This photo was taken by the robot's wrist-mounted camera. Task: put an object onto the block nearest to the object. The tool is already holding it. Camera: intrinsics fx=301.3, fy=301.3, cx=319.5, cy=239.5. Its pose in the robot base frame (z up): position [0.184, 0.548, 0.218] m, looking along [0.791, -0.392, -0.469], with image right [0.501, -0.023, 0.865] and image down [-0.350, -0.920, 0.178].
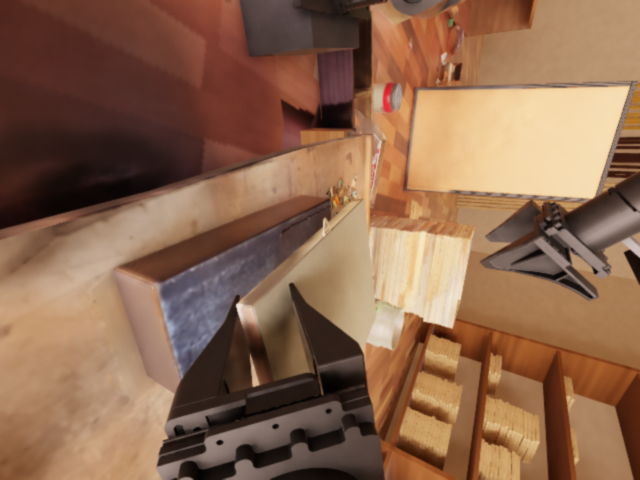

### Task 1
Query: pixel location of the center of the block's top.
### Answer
[276, 274]

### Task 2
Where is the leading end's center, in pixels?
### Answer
[328, 311]

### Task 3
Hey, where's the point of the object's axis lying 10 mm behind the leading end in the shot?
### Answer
[337, 312]

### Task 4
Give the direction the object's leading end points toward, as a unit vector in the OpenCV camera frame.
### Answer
[-0.91, -0.01, 0.43]

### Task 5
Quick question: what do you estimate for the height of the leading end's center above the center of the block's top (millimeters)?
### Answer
54.0

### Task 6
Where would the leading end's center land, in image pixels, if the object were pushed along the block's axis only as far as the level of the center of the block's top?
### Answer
[282, 296]

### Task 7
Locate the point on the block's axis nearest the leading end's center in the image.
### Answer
[323, 288]

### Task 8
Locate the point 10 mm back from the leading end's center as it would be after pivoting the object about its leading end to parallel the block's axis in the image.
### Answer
[337, 314]

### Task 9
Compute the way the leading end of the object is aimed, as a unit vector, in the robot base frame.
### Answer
[-0.11, -0.14, -0.98]

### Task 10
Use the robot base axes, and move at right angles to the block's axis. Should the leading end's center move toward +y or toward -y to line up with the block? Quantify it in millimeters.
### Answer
30.5 mm +y

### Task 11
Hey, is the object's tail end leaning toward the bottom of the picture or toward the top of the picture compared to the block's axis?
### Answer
Up

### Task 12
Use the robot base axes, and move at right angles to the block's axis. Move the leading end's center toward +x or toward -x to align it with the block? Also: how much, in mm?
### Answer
7.7 mm -x

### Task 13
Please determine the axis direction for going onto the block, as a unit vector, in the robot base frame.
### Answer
[0.00, 0.00, -1.00]

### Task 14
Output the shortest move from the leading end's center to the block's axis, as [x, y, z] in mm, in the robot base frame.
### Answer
[-7.7, 30.5, 0.0]

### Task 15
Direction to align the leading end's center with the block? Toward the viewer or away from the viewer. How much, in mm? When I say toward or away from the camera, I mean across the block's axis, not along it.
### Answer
25.0 mm toward

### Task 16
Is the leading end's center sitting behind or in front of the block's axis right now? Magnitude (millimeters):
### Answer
25.0 mm behind
